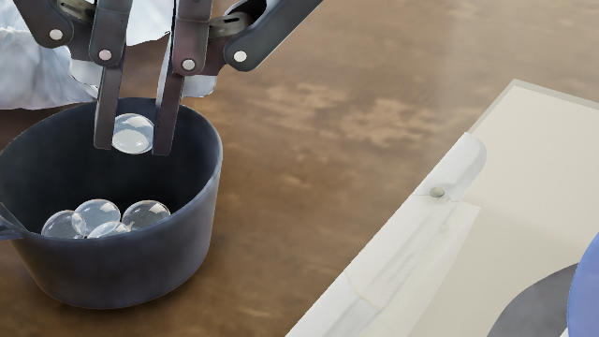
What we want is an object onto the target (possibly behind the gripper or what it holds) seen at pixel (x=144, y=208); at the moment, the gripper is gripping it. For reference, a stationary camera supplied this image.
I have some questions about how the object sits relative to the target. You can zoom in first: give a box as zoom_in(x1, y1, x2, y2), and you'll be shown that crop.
zoom_in(80, 80, 220, 220)
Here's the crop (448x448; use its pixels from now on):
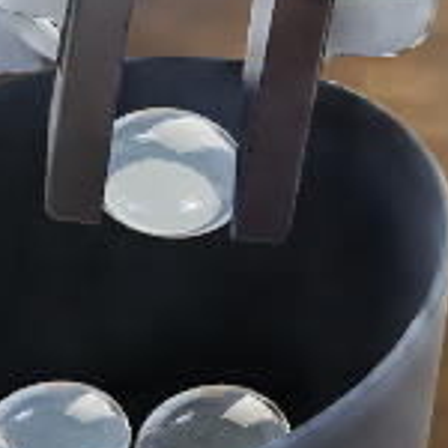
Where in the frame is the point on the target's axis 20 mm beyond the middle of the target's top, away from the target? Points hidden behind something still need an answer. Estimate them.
(179, 278)
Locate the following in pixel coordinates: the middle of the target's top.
(205, 409)
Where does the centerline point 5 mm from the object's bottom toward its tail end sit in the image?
(169, 163)
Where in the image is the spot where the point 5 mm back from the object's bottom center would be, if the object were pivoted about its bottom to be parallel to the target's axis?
(157, 160)
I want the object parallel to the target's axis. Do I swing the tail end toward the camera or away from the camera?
away
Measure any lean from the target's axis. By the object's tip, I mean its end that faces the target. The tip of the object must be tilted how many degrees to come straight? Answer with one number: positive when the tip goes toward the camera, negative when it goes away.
+8°
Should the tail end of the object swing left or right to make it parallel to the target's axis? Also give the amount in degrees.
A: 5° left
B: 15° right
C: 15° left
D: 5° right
C
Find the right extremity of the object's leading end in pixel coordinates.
(239, 195)
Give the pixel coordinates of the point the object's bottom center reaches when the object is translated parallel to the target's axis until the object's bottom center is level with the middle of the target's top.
(207, 410)
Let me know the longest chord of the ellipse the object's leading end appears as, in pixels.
152 px
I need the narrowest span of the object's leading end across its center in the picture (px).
100 px
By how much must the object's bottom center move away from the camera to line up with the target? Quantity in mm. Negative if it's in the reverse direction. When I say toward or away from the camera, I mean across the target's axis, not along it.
0.2
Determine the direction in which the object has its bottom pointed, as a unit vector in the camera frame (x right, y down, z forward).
[-0.18, 0.73, 0.66]
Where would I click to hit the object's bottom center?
(164, 194)
